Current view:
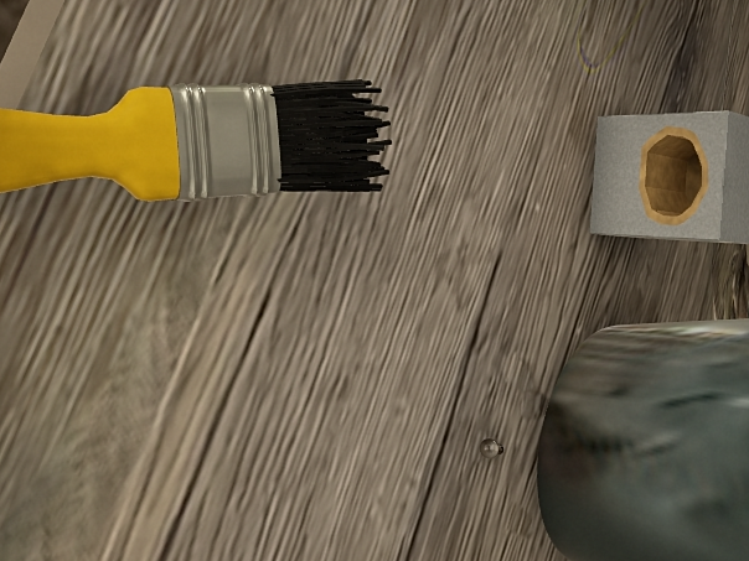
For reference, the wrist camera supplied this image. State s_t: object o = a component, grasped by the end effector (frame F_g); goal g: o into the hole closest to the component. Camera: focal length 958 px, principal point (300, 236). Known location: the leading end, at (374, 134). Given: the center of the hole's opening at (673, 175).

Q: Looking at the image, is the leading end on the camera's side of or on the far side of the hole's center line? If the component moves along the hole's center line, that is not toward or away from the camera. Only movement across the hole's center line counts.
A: Camera's side
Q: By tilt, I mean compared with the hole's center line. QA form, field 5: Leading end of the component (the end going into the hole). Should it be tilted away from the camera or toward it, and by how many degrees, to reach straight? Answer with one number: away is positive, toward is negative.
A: 10°
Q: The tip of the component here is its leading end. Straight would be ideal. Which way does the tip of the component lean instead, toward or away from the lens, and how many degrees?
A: Toward the lens, 10°
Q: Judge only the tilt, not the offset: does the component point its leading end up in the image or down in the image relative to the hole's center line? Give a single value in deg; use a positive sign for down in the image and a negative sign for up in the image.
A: -10
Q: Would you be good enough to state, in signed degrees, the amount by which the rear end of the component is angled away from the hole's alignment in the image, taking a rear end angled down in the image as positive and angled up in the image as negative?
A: +10°
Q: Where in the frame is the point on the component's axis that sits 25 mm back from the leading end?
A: (291, 138)
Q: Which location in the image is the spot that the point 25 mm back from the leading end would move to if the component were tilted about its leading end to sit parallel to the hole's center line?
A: (303, 123)
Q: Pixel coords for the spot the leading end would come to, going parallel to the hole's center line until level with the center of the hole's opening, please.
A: (682, 186)
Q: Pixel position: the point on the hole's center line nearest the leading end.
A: (364, 118)
